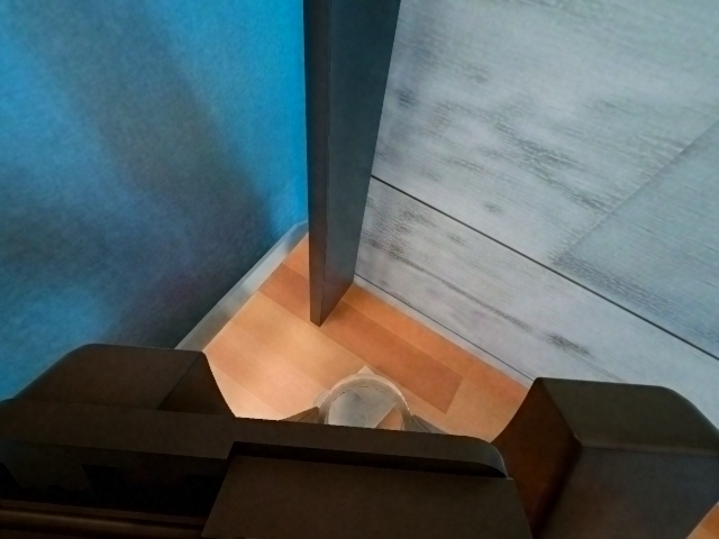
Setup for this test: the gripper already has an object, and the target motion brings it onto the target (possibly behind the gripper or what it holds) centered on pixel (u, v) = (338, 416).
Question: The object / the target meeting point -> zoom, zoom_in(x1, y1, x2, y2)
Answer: zoom_in(260, 340, 450, 530)
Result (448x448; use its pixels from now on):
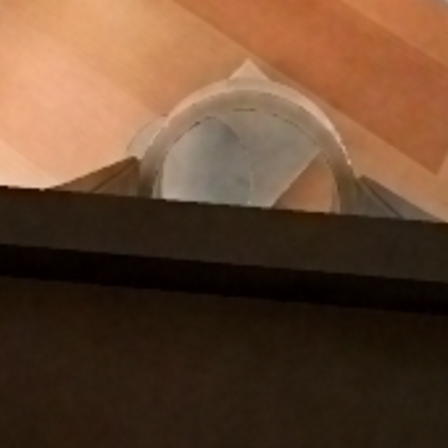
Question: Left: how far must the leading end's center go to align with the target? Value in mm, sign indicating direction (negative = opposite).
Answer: 11.4
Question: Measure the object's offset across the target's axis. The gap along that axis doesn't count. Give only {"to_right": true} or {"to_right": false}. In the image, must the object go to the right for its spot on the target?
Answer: {"to_right": false}
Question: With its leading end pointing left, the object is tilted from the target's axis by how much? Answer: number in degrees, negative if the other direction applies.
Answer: -6
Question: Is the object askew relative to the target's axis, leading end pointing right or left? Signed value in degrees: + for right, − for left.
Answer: 6
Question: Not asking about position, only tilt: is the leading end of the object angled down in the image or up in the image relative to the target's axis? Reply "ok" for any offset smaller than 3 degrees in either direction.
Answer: Up
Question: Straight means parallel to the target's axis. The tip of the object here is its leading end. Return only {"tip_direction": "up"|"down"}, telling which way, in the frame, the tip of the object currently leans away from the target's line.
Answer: {"tip_direction": "up"}
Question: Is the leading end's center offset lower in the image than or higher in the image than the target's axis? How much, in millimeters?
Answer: Lower, 2.7 mm
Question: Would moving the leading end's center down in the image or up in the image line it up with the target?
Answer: Up
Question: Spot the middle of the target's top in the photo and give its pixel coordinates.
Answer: [185, 179]
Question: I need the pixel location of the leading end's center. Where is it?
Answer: [247, 185]
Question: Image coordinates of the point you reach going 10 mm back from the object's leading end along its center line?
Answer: [245, 200]
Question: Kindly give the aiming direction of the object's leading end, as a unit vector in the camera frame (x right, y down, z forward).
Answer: [0.03, 0.14, 0.99]
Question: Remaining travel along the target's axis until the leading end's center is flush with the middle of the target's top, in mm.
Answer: Unclear from nearly end-on: probably 6 to 26 mm. A side view would settle it.
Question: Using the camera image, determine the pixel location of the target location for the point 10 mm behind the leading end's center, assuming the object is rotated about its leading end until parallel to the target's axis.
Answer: [252, 179]
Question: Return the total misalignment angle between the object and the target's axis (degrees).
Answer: 21 degrees
